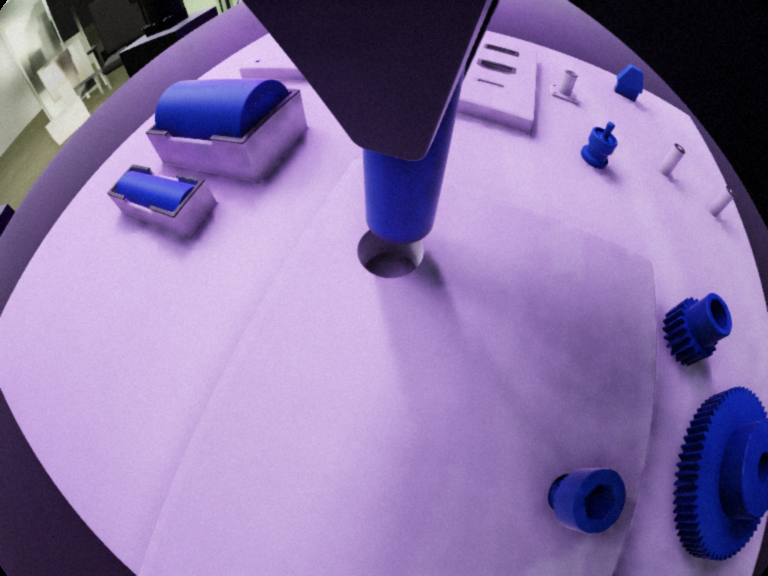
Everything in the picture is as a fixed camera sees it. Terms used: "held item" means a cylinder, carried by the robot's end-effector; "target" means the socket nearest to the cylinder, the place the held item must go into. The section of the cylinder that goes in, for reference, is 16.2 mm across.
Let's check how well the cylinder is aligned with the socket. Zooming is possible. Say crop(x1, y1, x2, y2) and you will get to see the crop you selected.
crop(300, 130, 480, 310)
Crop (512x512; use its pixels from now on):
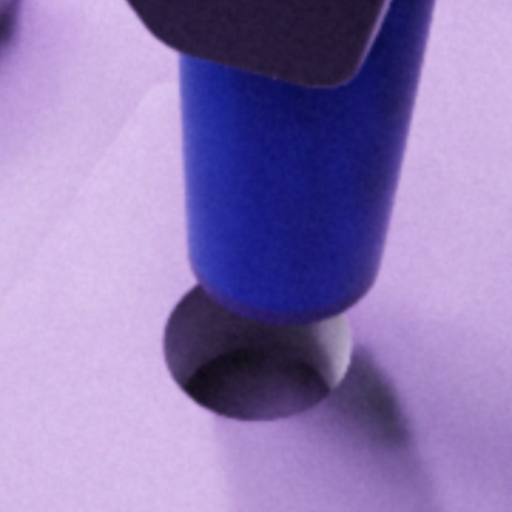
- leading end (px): (284, 249)
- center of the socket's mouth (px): (257, 339)
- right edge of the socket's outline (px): (350, 342)
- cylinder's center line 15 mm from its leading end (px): (295, 113)
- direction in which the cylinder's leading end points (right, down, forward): [-0.01, 0.47, 0.88]
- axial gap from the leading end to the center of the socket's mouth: 10.2 mm
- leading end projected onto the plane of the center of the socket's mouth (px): (281, 321)
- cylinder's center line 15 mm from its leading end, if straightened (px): (290, 113)

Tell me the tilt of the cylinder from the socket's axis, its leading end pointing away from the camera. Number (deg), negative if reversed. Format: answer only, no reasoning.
0

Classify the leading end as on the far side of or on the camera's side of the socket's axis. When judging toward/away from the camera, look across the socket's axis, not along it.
far side

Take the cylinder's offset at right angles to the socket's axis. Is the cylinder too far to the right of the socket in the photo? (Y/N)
Y

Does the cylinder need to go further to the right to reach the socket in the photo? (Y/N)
N

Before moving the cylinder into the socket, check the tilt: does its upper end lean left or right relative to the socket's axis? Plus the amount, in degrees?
right, 1 degree
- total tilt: 1 degree
